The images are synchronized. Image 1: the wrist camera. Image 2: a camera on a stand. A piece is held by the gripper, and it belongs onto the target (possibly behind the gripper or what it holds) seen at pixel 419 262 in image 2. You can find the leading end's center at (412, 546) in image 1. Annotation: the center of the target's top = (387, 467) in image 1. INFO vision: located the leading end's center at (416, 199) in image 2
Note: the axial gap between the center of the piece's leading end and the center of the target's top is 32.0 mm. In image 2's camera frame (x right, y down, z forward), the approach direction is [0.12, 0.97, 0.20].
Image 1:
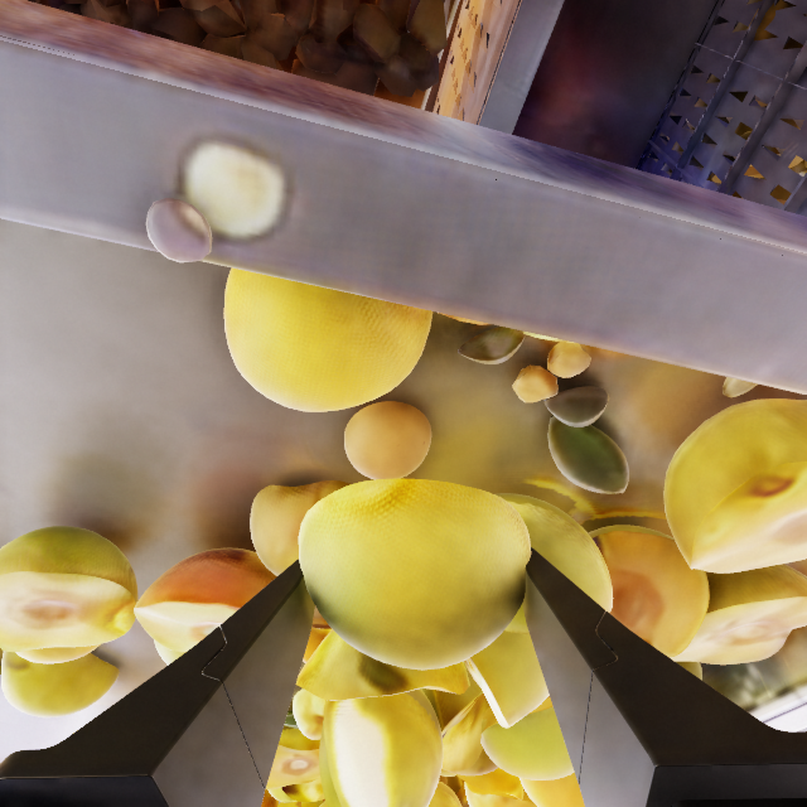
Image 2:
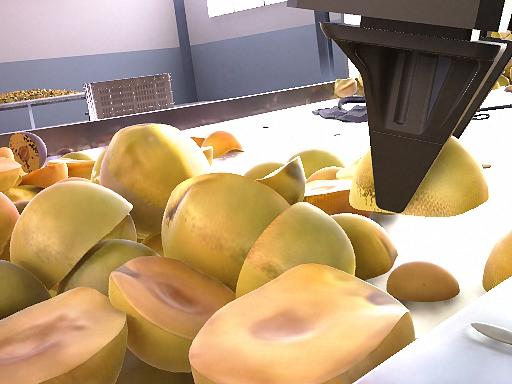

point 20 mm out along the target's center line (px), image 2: (416, 221)
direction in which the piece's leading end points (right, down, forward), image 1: [0.01, -0.61, 0.79]
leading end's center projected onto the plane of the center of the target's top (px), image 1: (410, 461)
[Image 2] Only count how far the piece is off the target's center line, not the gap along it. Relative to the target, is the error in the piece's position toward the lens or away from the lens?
Toward the lens
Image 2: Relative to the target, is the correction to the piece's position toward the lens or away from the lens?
Away from the lens
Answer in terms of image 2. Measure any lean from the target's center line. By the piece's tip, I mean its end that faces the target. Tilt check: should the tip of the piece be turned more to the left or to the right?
right
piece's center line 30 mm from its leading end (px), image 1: (413, 650)
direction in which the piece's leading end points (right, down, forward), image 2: [0.04, 0.97, 0.24]
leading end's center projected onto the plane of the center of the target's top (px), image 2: (421, 268)
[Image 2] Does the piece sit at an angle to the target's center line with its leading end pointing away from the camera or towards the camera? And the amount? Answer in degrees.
away, 0.9°
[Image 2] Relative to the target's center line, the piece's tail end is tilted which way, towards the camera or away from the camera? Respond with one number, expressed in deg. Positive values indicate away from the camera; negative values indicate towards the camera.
-0.9
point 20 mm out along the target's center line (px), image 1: (386, 517)
